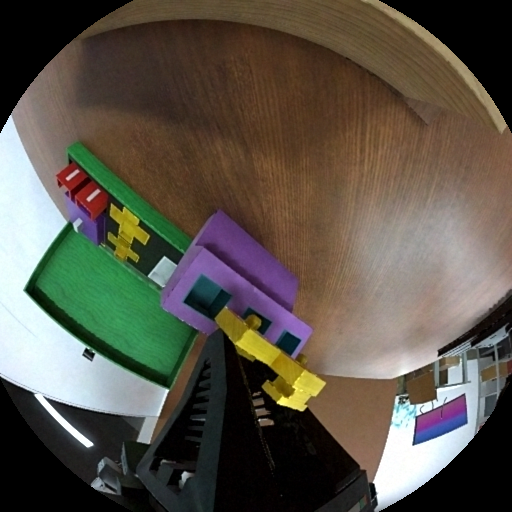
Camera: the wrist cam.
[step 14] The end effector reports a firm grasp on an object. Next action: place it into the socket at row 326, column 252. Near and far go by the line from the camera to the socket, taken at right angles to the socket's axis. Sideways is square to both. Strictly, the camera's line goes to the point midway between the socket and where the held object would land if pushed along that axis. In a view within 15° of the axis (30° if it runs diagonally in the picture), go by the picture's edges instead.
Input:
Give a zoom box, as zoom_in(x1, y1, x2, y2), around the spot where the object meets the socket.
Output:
zoom_in(140, 220, 310, 390)
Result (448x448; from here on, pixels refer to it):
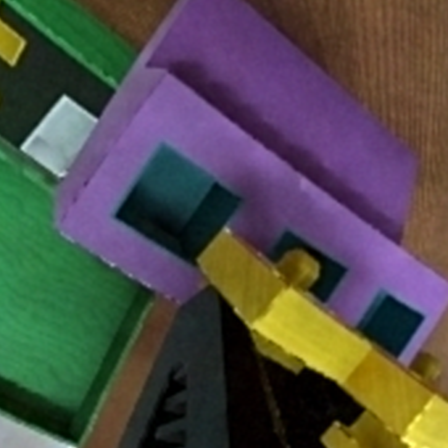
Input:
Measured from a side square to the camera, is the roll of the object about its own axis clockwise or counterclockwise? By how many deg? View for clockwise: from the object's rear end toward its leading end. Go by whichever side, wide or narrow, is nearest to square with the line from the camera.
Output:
7.7° counterclockwise
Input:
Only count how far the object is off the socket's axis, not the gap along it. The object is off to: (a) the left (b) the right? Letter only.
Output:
a
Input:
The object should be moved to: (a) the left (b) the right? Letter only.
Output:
b
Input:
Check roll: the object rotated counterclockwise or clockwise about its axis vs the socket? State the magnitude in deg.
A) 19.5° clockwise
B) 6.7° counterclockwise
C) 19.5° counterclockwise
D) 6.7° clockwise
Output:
D
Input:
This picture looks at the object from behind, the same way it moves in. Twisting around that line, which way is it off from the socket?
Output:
Clockwise.
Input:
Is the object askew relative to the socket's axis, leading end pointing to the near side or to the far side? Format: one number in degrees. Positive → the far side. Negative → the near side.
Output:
-1.4
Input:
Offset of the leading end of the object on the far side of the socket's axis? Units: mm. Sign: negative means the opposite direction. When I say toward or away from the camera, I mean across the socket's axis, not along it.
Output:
-11
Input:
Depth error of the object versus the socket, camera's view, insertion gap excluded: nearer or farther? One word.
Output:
nearer
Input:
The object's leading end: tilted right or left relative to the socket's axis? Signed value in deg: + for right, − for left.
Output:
-0.7
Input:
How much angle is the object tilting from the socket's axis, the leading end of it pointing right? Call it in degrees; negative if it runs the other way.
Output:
-0.7
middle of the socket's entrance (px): (297,281)
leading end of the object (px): (246,282)
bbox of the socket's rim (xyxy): [242, 229, 348, 328]
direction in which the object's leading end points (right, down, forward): [-0.47, -0.08, 0.88]
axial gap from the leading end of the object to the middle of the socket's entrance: 3 mm
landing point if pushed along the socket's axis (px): (240,277)
